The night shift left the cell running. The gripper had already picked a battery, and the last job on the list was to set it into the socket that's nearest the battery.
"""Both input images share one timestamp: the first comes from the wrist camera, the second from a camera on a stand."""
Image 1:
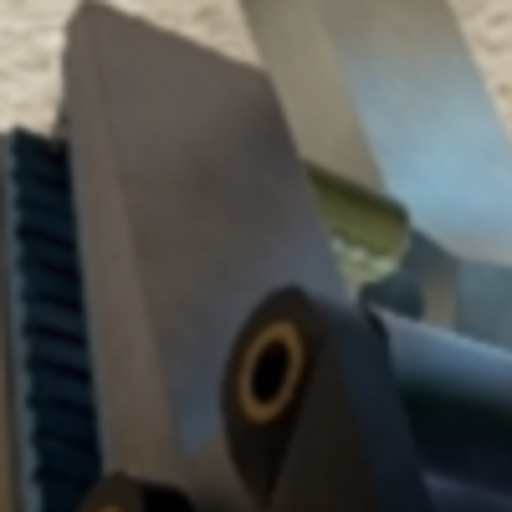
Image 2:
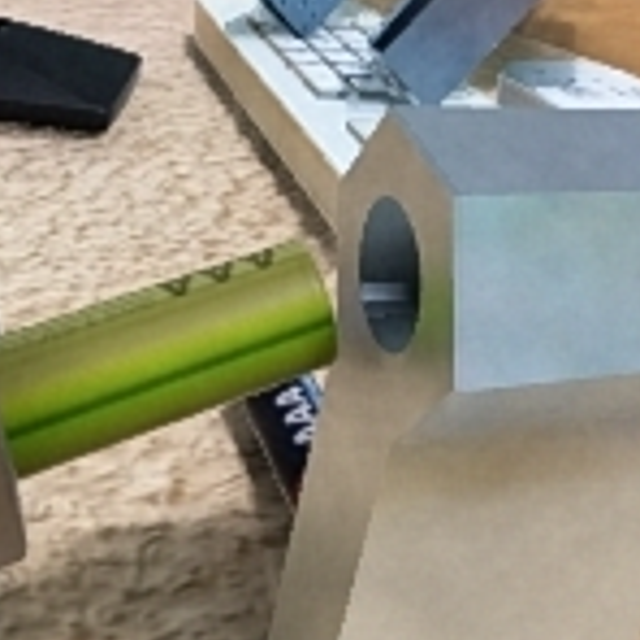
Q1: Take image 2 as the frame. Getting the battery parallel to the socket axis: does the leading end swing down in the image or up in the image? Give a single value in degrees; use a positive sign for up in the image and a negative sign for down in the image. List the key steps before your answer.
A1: Leading end at (319, 299)
20 mm back along its center line: (68, 386)
If it were straight, that would be at (62, 315)
The difference has a component of 72.5 px down in the image
At about 14.19 px/mm, that's 72.5 / 14.19 = 5.1 mm
Its tail end leans asin(5.1 / 20) = 15° that way, so its leading end points up in the image
=> -15
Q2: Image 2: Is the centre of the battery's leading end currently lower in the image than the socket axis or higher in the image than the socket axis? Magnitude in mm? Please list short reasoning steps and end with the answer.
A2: Leading end at (319, 299), socket at (388, 274)
Gap along the axis ≈ 2.5 mm
Pushed straight in, it lands at (348, 297)
Its miss has a component of 20.5 px down in the image
Scale that way ≈ 13.21 px/mm
Offset = 20.5 / 13.21 = 1.6 mm
=> 1.6 mm lower
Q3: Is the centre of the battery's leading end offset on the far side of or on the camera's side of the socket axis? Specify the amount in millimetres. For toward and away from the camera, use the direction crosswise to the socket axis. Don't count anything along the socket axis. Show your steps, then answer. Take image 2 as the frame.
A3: Image 2: leading end at (319, 299), socket at (388, 274)
Image 1: leading end at (387, 241), socket at (387, 312)
Let g be the gap along the axis, d the offset away from image 2's camera, and s the offset downward in image 2
s ≈ 1.6 mm
In image 2 it looks 5.6 mm out along the axis: 0.92 g + 0.4 d = 5.6
In image 1 it looks -8.4 mm across the axis (down is positive): -0.96 d - 0.27 s = -8.4
Solving: g = 2.5 mm, d = 8.3 mm
=> 8.3 mm to the far side
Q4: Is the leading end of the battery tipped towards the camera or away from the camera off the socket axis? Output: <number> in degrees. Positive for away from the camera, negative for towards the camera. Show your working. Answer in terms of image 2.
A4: If it were straight, the battery would be seen about 70° from end-on
It's seen about 78° from end-on
Its tail end leans 78 - 70 = 8° away from the camera, so its leading end points towards the camera
=> -8
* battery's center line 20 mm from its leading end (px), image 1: (247, 182)
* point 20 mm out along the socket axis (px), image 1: (263, 295)
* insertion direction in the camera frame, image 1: [0.72, 0.17, 0.67]
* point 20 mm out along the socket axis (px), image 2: (117, 289)
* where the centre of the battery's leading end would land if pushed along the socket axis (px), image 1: (401, 243)
